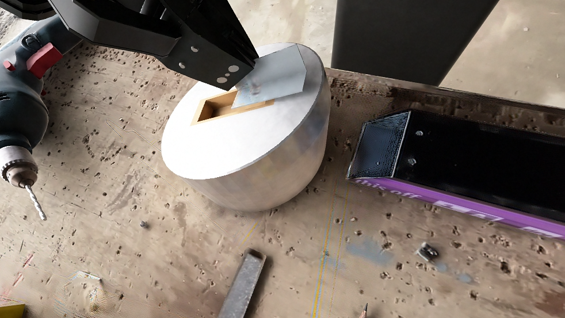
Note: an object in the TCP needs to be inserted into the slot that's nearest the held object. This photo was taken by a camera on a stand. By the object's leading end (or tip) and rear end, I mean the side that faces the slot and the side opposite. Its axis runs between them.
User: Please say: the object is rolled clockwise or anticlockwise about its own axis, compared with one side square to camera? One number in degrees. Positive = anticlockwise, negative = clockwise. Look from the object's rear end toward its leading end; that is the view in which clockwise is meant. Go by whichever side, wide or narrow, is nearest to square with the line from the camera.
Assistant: -30

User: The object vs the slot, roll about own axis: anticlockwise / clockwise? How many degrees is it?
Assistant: Clockwise, 4°

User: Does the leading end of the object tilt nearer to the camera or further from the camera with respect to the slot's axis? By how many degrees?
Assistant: Nearer, 2°

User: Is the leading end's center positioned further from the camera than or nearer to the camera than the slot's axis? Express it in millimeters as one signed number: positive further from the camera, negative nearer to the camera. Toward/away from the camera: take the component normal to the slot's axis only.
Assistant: -18

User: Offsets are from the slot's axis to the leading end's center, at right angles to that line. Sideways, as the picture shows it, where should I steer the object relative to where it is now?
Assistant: Further left

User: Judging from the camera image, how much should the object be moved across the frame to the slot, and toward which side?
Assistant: 22 mm toward the left
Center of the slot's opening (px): (232, 101)
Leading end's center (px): (267, 91)
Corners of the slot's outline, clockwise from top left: (205, 100), (269, 80), (264, 104), (197, 122)
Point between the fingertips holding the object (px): (241, 74)
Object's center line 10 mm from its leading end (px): (259, 77)
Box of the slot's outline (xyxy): [197, 80, 269, 122]
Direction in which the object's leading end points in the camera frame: [0.49, 0.54, 0.68]
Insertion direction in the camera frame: [0.46, 0.54, 0.71]
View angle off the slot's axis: 60°
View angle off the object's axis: 59°
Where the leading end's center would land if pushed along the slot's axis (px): (269, 95)
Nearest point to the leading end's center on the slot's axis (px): (229, 97)
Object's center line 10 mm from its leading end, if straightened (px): (260, 77)
